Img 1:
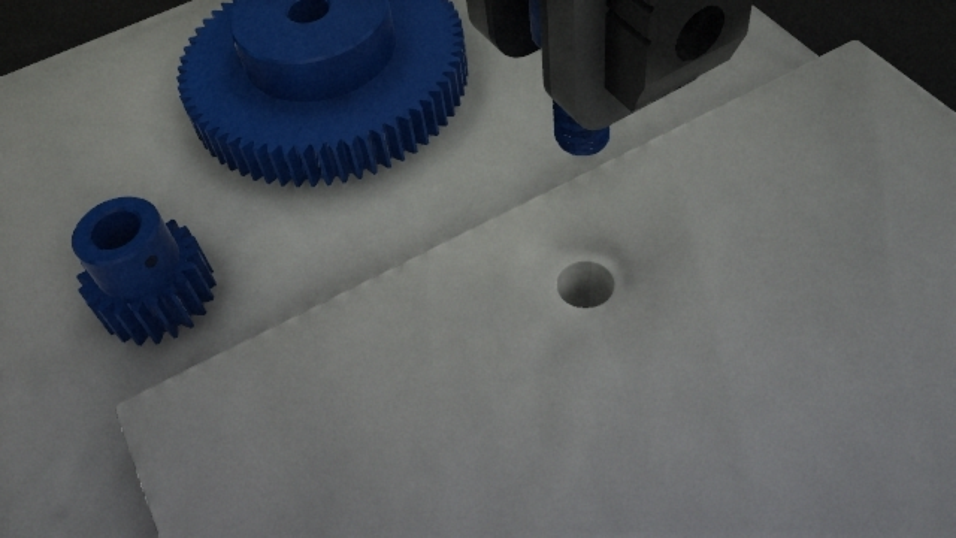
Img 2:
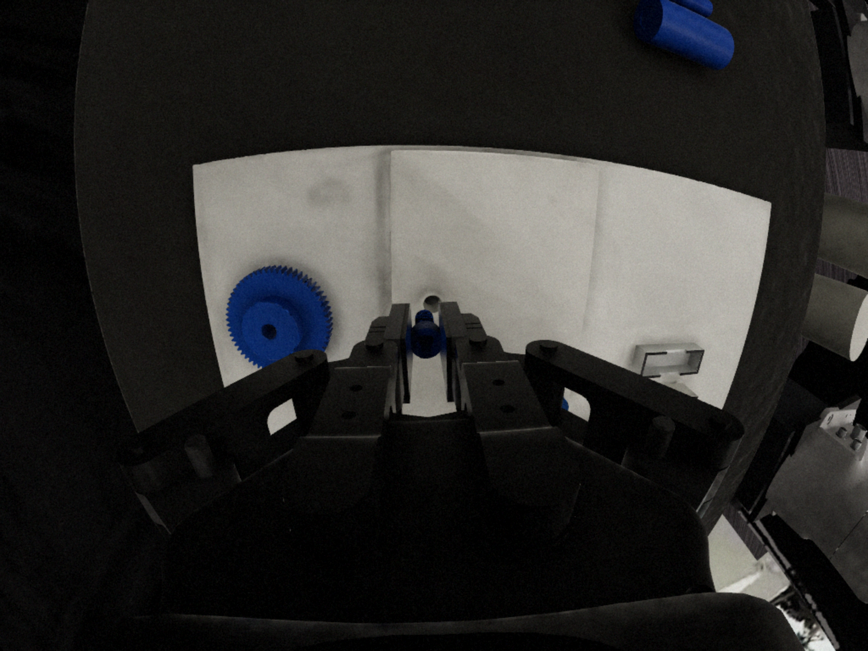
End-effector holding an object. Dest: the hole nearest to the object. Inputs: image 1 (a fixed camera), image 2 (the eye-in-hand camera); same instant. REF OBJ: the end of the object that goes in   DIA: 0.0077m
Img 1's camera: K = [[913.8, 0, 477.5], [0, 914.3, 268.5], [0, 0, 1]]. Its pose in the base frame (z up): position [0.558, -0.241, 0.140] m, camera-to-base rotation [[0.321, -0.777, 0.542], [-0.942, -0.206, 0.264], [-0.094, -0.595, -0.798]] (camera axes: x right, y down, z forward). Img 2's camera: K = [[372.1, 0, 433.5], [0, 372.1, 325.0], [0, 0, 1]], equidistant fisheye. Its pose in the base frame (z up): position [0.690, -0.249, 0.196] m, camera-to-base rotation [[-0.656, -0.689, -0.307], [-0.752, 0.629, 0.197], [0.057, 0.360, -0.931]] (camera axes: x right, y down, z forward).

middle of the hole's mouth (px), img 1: [585, 283]
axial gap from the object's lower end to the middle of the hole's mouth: 28 mm
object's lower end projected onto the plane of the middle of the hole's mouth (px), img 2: [422, 299]
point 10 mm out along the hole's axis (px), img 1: [585, 245]
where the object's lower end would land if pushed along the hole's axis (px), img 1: [582, 255]
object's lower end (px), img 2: [424, 318]
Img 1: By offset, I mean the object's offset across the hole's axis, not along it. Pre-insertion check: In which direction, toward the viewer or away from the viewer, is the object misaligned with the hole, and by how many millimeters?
Away from the viewer, 6 mm
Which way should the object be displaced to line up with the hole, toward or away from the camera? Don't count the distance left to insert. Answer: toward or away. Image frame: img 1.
toward
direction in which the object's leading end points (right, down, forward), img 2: [-0.05, -0.37, 0.93]
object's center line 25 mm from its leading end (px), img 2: [426, 342]
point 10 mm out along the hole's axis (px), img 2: [433, 310]
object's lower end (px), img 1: [581, 136]
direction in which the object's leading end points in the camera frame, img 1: [0.10, 0.59, 0.80]
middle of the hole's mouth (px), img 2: [432, 304]
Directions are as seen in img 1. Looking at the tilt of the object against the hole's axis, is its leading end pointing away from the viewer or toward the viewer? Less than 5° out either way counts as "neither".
neither
